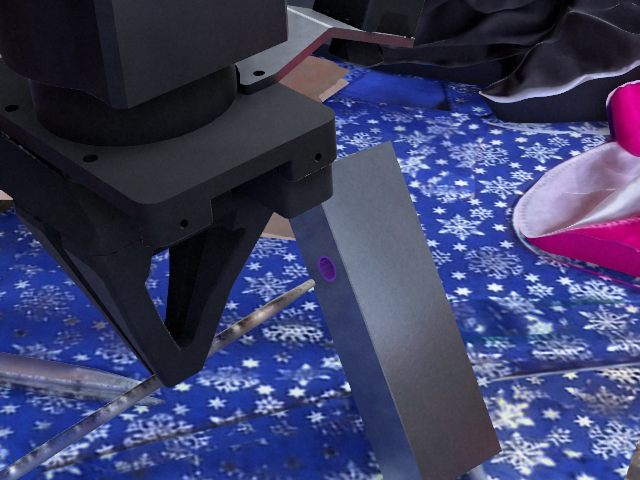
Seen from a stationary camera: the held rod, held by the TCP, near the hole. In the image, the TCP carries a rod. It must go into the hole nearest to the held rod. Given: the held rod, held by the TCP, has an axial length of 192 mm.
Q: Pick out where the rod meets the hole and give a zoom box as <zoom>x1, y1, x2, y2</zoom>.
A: <zoom>230, 220, 380, 370</zoom>
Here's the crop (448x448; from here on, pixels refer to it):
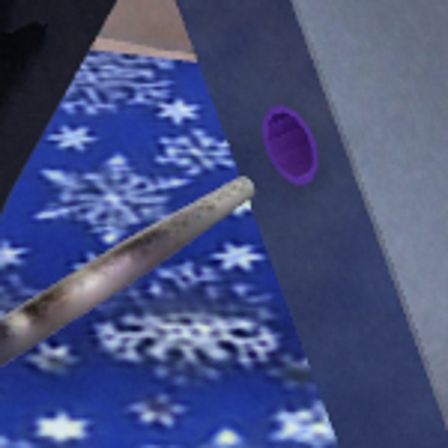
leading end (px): [251, 183]
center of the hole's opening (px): [290, 144]
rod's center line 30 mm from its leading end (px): [52, 310]
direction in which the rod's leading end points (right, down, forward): [0.74, -0.46, 0.49]
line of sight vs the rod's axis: 62°
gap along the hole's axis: 8.3 mm
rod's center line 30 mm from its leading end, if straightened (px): [46, 273]
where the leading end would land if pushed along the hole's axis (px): [305, 159]

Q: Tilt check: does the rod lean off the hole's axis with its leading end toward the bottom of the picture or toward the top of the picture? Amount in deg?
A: up, 8°

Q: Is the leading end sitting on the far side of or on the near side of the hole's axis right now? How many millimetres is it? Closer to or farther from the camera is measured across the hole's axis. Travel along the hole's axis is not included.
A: near side, 1.6 mm

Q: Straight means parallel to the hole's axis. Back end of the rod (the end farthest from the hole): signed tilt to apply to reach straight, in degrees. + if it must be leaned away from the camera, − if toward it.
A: -5°

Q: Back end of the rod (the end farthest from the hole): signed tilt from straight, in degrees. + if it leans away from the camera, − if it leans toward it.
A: 5°
